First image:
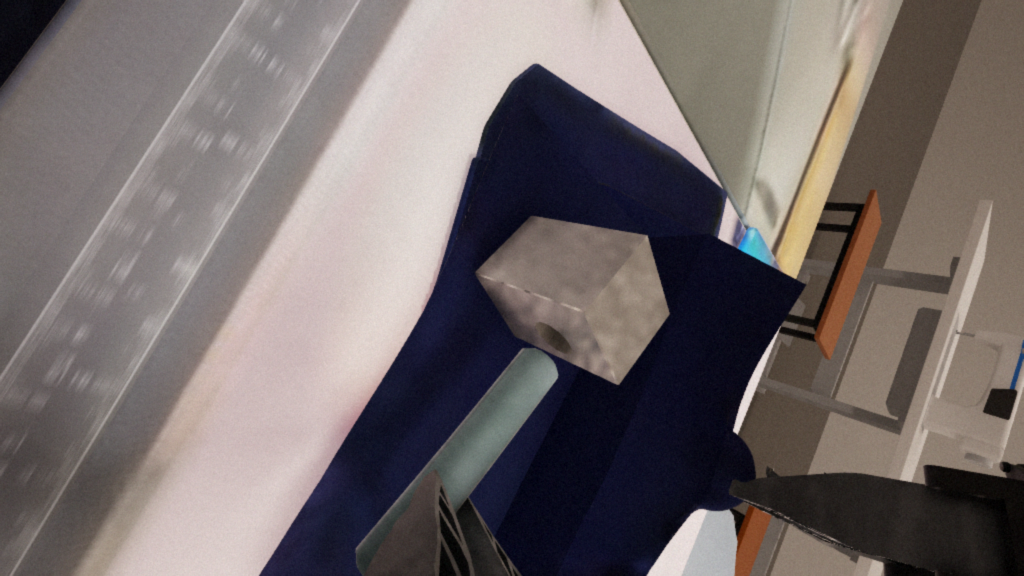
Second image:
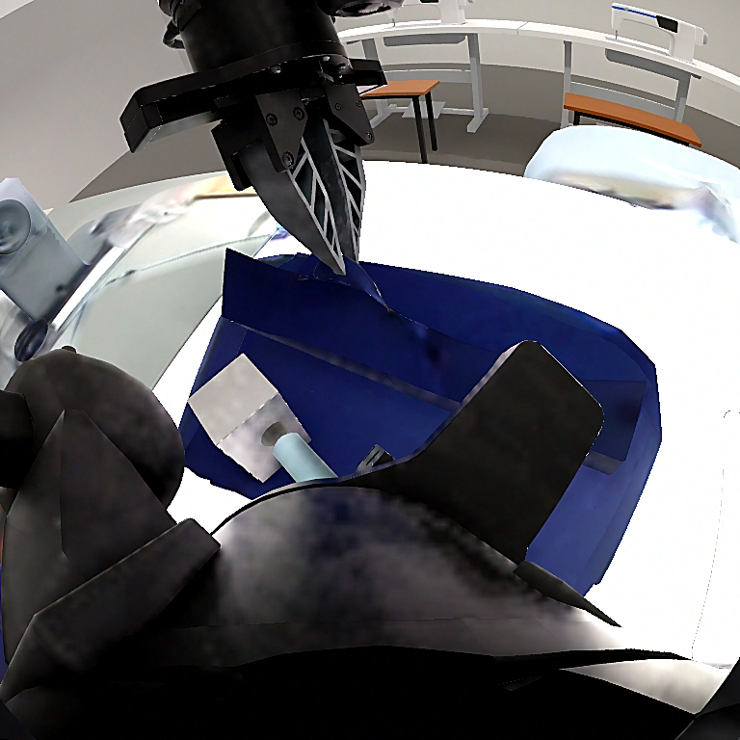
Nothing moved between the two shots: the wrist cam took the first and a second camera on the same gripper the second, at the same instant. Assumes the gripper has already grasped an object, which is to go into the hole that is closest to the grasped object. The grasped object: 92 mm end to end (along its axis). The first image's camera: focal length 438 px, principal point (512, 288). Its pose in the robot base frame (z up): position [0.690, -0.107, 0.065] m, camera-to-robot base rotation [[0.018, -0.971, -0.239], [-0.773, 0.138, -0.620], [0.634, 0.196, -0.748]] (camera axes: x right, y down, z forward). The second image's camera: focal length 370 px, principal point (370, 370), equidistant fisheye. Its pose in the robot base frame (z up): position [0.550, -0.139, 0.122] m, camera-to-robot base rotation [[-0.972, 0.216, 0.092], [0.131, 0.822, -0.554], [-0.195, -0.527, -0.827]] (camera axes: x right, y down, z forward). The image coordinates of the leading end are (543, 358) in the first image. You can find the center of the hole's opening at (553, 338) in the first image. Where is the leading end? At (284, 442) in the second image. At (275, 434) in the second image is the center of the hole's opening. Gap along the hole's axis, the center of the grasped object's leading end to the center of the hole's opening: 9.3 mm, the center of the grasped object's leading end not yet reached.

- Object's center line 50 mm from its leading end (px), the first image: (459, 464)
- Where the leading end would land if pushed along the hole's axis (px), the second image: (274, 431)

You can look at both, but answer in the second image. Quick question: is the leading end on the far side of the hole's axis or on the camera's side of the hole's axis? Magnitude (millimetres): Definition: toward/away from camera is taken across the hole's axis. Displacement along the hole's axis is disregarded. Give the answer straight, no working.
Camera's side, 2.2 mm
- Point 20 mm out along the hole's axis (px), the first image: (522, 375)
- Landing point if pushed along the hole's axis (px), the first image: (558, 341)

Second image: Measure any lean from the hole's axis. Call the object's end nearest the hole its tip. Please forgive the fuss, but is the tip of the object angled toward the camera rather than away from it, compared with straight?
No

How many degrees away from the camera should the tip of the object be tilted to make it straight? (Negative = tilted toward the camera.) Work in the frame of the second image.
-2°

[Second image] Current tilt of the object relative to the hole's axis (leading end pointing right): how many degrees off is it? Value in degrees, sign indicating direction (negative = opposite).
+1

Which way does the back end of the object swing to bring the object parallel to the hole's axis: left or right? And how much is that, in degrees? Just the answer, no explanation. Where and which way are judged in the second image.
Right, 1°
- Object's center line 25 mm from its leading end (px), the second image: (310, 472)
